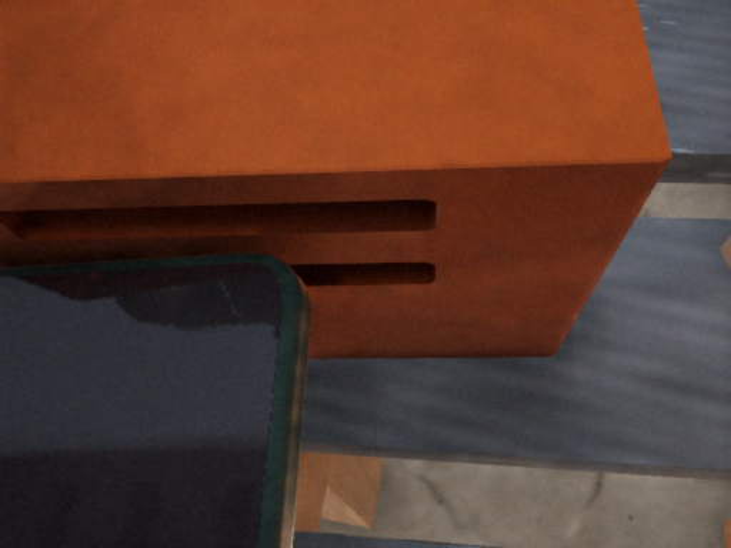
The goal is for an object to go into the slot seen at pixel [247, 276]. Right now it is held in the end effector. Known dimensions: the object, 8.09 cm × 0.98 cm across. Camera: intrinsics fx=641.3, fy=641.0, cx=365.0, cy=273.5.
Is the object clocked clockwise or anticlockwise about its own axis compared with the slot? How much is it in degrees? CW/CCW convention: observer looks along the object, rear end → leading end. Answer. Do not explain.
Anticlockwise, 9°
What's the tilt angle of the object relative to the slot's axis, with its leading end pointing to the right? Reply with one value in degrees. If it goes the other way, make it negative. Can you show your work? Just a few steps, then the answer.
Leading end at (127,266)
30 mm back along its center line: (97,410)
If it were straight, that would be at (99,409)
The difference has a component of 2.7 px to the left
At about 5.63 px/mm, that's 2.7 / 5.63 = 0.5 mm
Its rear end leans asin(0.5 / 30) = 1° that way, so its leading end points to the right
Answer: 1
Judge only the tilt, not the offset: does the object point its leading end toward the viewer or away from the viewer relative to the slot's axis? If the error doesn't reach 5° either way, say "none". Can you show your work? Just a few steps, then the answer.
If it were straight, the object would be seen about 66° from end-on
It's seen about 69° from end-on
Its rear end leans 69 - 66 = 3° away from the viewer, so its leading end points toward the viewer
Answer: none
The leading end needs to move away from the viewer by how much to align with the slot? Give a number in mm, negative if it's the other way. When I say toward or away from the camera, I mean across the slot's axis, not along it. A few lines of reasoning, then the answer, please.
Leading end at (127,266), slot at (247,276)
Gap along the axis ≈ 1.8 mm
Pushed straight in, it lands at (129,258)
Its miss has a component of 1.3 px toward the viewer
Scale that way ≈ 1.94 px/mm
Offset = 1.3 / 1.94 = 0.7 mm
Answer: 0.7
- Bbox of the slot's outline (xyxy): [56, 261, 436, 290]
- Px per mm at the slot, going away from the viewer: 1.9
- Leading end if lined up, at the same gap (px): (247,284)
